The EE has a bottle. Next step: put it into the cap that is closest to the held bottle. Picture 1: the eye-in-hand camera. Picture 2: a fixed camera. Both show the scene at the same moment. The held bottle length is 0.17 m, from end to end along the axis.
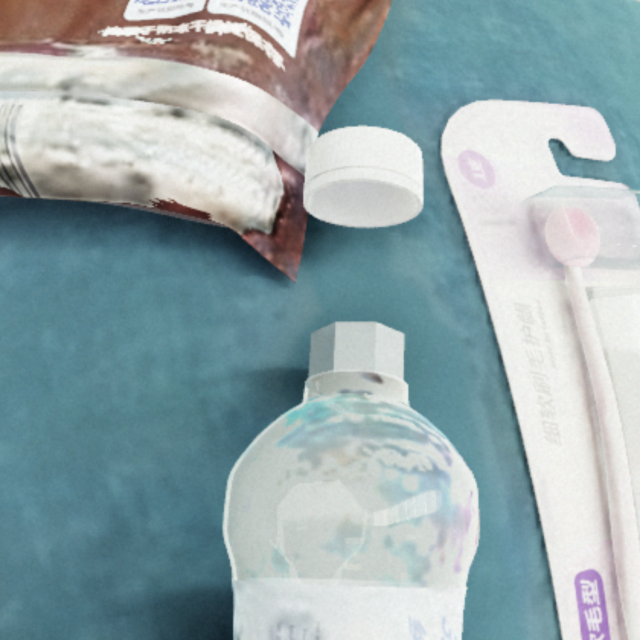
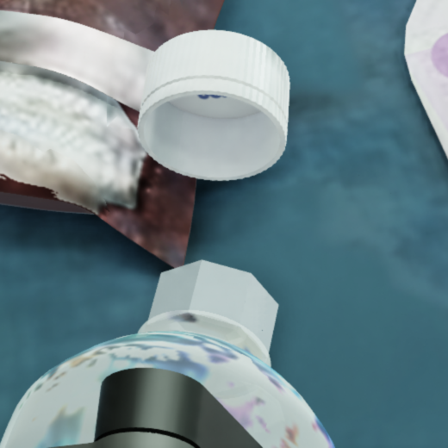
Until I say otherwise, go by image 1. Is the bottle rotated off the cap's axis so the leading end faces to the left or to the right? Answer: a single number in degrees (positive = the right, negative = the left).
0
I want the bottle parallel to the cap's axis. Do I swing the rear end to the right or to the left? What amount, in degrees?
0°
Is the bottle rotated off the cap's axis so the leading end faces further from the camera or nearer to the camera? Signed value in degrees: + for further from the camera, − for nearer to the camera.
10
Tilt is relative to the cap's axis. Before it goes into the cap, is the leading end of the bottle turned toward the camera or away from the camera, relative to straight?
away
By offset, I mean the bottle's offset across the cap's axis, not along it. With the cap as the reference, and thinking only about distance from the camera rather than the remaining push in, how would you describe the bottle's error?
Further from the camera than the target
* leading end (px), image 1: (358, 340)
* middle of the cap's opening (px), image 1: (362, 205)
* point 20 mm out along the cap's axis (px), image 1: (360, 274)
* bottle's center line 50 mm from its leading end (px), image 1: (351, 533)
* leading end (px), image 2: (215, 304)
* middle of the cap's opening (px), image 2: (211, 137)
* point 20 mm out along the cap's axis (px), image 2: (202, 218)
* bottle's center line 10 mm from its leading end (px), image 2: (205, 344)
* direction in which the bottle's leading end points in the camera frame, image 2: [0.22, -0.68, 0.70]
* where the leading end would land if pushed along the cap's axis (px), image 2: (230, 156)
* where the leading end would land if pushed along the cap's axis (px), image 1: (362, 216)
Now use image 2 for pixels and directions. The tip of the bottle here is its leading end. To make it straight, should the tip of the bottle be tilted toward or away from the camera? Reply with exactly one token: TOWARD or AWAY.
TOWARD
